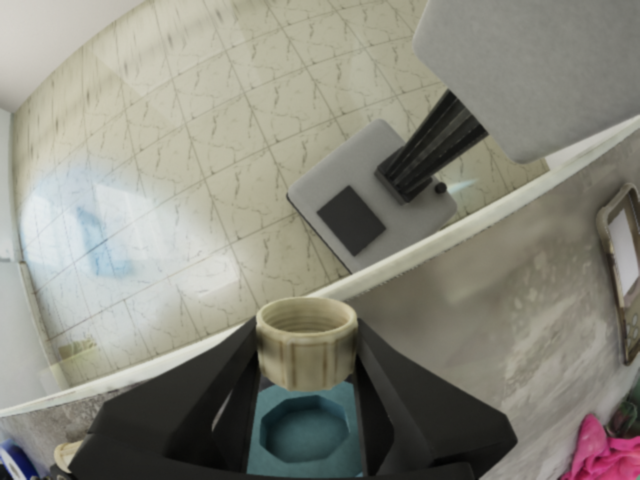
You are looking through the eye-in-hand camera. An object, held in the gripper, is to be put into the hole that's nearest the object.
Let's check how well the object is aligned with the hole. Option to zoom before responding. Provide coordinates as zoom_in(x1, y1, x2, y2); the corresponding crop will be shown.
zoom_in(190, 250, 420, 480)
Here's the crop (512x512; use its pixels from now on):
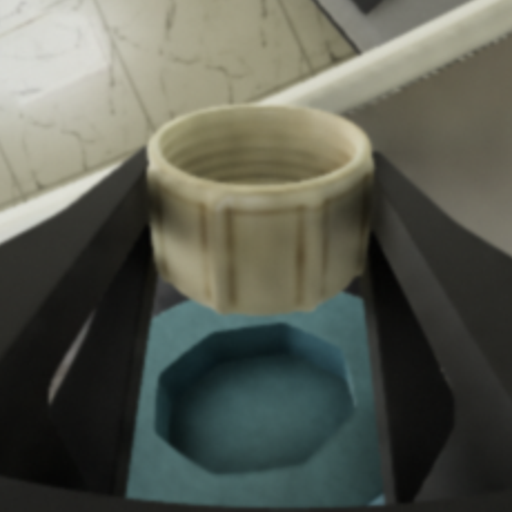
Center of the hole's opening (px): (252, 392)
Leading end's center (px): (261, 261)
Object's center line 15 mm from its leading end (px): (260, 191)
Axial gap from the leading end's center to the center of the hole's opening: 32 mm
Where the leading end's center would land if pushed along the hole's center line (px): (285, 369)
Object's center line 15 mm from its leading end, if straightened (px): (247, 196)
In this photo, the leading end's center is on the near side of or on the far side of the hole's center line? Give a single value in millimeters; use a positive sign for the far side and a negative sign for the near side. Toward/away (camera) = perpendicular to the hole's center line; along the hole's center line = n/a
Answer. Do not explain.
5
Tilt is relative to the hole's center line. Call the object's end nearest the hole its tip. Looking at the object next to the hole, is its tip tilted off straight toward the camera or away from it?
Its tip is tilted off toward the camera.
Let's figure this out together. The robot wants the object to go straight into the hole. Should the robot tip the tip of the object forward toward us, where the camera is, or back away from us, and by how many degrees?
Back away from us, 4 degrees.
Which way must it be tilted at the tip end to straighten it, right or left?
right
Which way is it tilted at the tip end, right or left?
left
